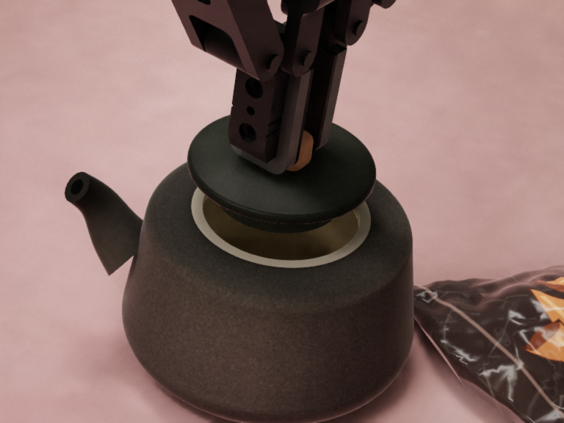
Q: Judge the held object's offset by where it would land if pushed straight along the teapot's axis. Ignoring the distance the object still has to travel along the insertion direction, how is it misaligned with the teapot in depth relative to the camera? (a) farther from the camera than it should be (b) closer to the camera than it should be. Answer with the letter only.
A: a
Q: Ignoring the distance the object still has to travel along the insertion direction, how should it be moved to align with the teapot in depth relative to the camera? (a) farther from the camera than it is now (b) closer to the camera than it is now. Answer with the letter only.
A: b
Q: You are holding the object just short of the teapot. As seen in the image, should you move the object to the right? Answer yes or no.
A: Yes
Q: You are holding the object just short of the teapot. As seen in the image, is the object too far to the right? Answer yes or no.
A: No
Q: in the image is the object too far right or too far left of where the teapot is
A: too far left
